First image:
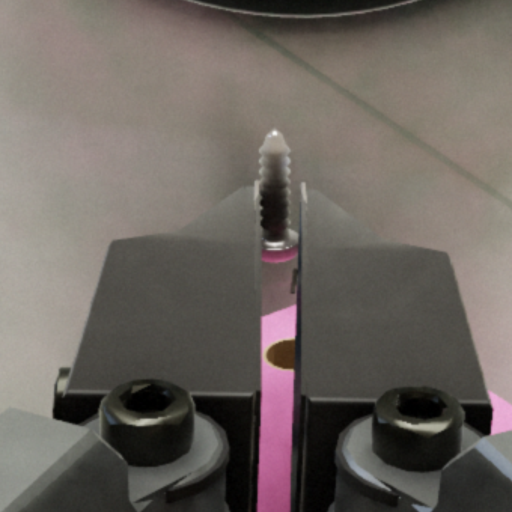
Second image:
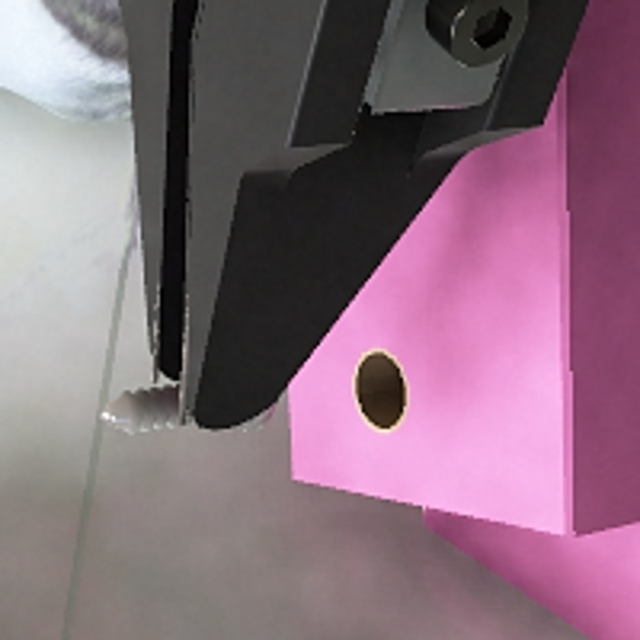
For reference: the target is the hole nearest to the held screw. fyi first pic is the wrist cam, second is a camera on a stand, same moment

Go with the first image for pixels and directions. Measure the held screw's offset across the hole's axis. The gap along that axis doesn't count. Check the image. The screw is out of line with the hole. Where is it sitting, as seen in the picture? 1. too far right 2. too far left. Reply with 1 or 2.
2
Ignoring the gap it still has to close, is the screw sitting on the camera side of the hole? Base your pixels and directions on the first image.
Yes
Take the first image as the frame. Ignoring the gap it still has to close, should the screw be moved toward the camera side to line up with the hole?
No
